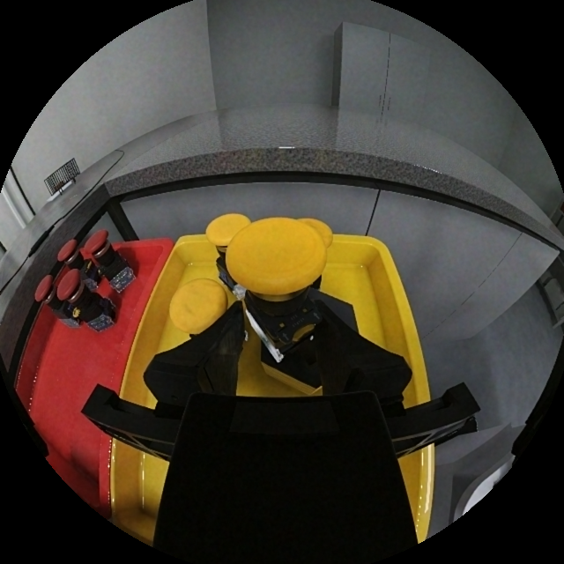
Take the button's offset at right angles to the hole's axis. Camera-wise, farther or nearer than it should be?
Nearer
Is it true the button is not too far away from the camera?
Yes
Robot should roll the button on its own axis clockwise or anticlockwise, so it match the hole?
clockwise
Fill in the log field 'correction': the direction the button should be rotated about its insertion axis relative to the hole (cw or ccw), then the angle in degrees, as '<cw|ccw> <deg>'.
cw 3
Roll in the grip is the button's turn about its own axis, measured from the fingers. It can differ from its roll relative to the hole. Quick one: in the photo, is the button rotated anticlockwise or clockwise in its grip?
It's rotated anticlockwise in its grip.
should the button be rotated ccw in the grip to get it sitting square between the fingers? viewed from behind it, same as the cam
no
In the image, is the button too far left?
Yes
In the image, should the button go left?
No
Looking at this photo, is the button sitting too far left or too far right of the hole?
It's sitting too far left.
